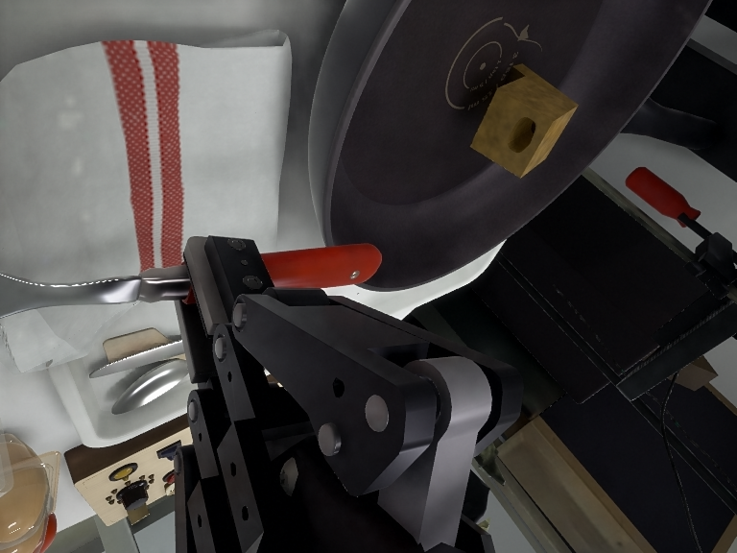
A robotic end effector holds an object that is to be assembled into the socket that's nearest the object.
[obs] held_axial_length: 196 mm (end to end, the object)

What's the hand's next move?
Tilt the object's rear end 8° right and 19° down in the image, pivoting on its leading end. Move the object 18 mm up in the image. Then slide it straight in.
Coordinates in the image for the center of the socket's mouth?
(521, 135)
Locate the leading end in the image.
(376, 262)
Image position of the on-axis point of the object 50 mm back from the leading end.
(283, 272)
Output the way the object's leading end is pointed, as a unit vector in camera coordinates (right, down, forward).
[0.69, -0.10, 0.72]
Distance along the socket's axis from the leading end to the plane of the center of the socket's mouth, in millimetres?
152 mm
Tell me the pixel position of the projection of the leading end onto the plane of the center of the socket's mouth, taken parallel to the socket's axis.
(516, 162)
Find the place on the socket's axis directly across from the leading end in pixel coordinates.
(377, 227)
